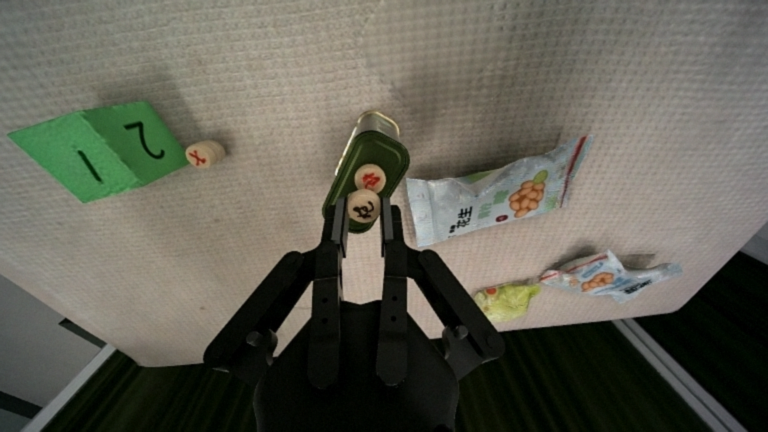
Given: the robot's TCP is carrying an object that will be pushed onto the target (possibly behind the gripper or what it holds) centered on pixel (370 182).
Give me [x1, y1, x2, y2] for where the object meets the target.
[330, 150, 430, 250]
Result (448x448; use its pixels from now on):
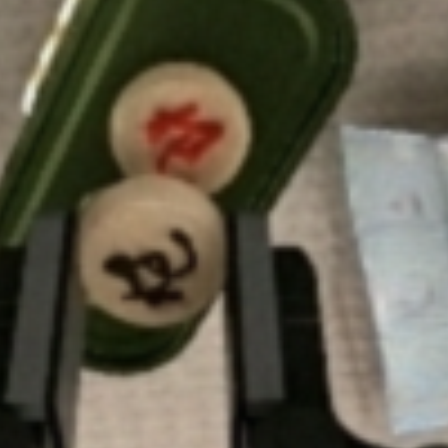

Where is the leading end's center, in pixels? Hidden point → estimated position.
x=154, y=235

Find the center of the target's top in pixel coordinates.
x=179, y=144

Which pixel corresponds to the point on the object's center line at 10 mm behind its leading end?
x=152, y=267

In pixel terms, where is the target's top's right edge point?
x=246, y=148

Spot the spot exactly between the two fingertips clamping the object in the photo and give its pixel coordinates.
x=151, y=280

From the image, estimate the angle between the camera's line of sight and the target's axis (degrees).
25°

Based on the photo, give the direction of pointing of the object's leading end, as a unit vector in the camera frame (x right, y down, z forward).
[-0.04, -0.55, 0.83]

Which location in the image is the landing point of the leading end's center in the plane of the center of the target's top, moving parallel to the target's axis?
x=157, y=186

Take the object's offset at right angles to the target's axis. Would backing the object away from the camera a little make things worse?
Yes

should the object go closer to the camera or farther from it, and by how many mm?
closer to the camera, 8 mm

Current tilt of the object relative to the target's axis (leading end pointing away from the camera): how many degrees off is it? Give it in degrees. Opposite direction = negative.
0

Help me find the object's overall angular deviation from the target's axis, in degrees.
0°

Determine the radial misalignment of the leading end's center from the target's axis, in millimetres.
9 mm
